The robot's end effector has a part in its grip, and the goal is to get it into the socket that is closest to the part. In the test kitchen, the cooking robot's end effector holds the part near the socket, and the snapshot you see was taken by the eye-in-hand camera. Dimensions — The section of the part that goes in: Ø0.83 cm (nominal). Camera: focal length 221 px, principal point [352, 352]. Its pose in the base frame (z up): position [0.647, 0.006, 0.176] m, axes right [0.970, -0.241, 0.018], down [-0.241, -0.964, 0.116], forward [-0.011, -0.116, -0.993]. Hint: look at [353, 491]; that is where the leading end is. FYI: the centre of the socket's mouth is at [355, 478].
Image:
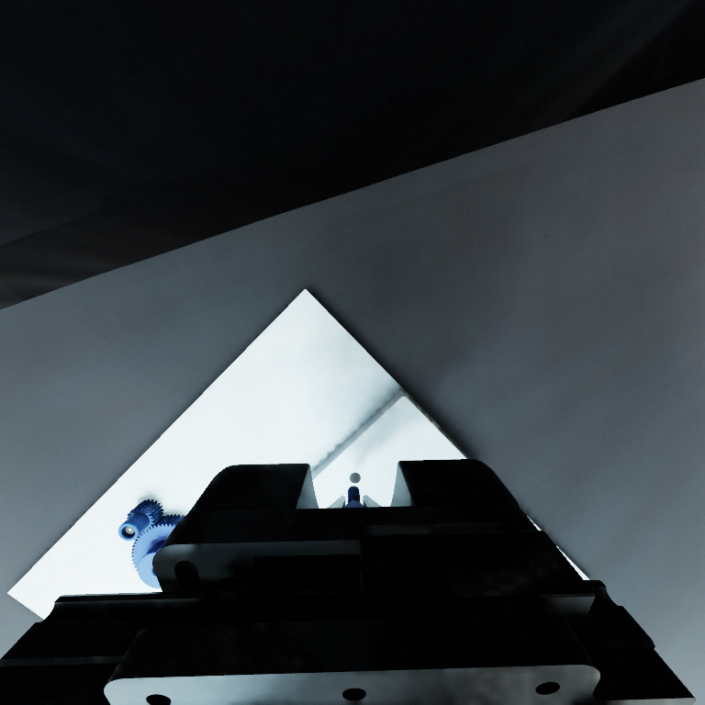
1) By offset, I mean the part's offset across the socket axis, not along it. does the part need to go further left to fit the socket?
no

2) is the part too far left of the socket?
yes

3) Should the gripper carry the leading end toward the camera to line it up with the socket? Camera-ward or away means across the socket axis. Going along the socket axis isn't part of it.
No

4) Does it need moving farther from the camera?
Yes.

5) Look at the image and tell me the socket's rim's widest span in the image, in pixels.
11 px

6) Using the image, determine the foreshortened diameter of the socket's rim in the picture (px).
10 px

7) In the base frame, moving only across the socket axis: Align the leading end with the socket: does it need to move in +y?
No

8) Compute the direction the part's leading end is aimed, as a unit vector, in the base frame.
[-0.03, -0.15, -0.99]

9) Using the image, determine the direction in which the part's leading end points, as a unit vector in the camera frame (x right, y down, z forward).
[-0.02, 0.04, 1.00]

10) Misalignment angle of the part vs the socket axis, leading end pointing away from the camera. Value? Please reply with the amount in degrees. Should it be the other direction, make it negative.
+9

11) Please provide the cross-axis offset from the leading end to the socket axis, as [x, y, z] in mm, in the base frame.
[0.8, -3.9, 0.0]

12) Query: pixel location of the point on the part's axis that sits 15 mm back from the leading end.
[354, 505]

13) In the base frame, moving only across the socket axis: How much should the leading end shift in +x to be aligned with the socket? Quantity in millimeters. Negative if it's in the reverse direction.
+0.8

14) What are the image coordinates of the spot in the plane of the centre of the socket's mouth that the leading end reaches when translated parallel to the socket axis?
[353, 473]

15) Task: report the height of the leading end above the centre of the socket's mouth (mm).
18.8 mm

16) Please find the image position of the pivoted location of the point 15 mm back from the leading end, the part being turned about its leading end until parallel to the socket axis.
[354, 508]

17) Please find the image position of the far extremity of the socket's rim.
[355, 483]
